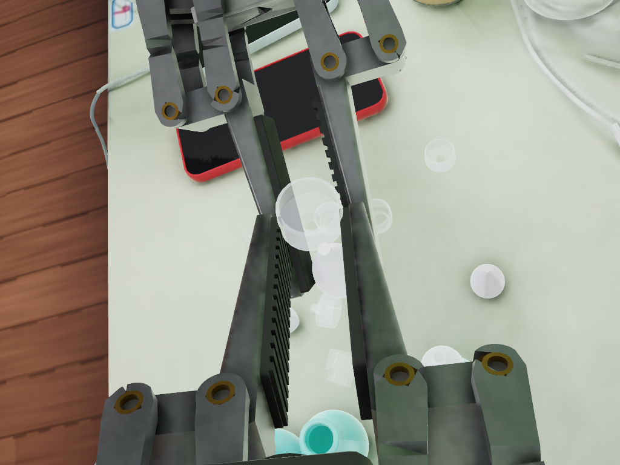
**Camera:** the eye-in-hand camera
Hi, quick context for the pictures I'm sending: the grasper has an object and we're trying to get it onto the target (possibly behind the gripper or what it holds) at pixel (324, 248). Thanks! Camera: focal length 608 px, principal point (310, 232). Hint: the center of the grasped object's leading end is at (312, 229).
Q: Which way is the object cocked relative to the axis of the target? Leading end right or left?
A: left
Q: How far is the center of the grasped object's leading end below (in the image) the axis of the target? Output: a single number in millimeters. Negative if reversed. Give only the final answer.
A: 0.1
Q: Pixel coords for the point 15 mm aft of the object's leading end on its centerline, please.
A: (308, 208)
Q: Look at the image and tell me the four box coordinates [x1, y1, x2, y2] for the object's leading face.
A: [304, 221, 321, 236]
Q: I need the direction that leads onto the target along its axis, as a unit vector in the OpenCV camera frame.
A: [0.26, 0.39, 0.88]
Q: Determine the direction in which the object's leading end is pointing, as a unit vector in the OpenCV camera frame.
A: [0.08, 0.39, 0.91]
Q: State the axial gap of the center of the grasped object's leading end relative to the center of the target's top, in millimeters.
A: 17.4 mm
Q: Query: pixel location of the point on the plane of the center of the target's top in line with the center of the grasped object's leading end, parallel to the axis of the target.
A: (326, 249)
